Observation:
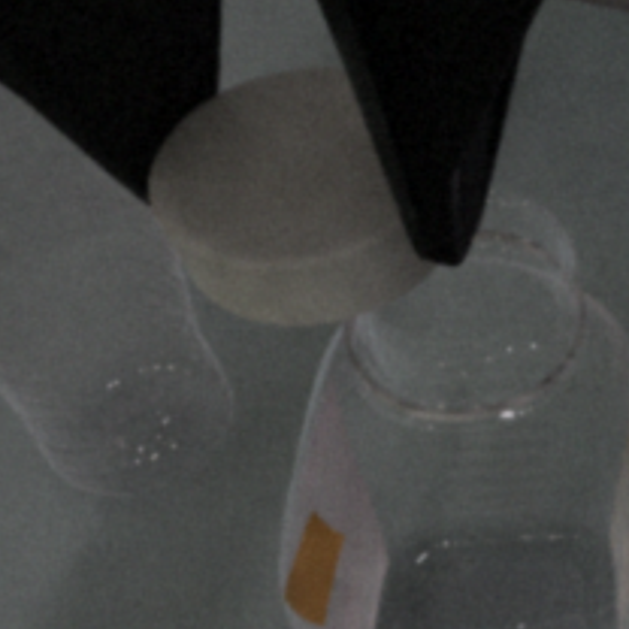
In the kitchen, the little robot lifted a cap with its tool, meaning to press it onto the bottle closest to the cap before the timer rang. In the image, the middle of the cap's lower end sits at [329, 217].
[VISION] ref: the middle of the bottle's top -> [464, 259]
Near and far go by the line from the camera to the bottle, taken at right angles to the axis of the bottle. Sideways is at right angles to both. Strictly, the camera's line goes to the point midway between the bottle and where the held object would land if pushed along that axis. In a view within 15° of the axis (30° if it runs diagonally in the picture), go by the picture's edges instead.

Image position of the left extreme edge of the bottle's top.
[346, 280]
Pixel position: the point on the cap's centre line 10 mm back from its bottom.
[314, 178]
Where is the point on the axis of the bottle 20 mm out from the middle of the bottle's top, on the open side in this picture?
[457, 175]
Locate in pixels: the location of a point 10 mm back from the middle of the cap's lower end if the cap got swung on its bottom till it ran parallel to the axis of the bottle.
[318, 174]
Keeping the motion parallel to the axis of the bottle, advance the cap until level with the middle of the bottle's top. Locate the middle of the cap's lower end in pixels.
[332, 229]
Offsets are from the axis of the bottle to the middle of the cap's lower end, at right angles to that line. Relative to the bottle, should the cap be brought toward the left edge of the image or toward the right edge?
It should be brought toward the right edge.
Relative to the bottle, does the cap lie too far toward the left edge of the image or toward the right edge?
It lies too far toward the left edge.
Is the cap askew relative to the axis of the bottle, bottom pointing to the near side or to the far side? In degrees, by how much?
4 deg to the far side
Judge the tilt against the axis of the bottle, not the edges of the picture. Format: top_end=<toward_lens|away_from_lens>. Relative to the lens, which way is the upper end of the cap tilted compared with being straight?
top_end=toward_lens
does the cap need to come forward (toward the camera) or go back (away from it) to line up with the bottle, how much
forward, 12.0 mm
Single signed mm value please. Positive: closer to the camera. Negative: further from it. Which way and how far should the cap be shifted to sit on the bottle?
12.0
